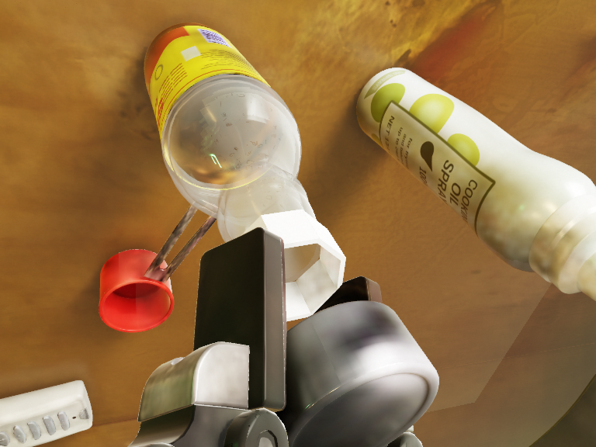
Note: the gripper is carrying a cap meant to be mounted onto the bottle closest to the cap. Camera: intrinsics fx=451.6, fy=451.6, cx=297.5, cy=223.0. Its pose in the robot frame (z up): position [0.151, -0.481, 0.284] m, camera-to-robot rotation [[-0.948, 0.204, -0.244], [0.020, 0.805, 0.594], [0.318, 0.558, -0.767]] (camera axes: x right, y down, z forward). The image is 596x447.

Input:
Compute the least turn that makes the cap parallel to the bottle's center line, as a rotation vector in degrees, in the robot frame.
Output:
[3, 2, 0]

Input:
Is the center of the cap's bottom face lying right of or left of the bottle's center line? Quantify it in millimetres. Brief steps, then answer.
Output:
Leading end at (328, 354), bottle at (294, 283)
Gap along the axis ≈ 24.3 mm
Pushed straight on, it lands at (294, 283)
Its miss has a component of 0.2 px right
Scale that way ≈ 3.75 px/mm
Offset = 0.2 / 3.75 = 0.1 mm
So: Right, 0.1 mm

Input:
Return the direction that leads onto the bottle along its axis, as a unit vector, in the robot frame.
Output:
[0.00, 0.00, -1.00]

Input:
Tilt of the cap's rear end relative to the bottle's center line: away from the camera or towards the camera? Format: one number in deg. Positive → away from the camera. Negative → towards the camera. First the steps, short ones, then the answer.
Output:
If it were straight, the cap would be seen about 56° from end-on
It's seen about 60° from end-on
Its rear end leans 60 - 56 = 4° away from the camera, so its leading end points towards the camera
So: 4

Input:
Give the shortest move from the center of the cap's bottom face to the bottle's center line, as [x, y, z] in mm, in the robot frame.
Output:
[0.0, 0.2, 0.0]

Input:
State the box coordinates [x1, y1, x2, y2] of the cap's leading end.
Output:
[253, 298, 398, 402]

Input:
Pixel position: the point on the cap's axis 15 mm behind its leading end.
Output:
(358, 414)

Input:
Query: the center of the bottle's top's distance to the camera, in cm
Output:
12.2 cm

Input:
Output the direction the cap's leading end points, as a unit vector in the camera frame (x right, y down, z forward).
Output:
[-0.36, -0.59, 0.72]
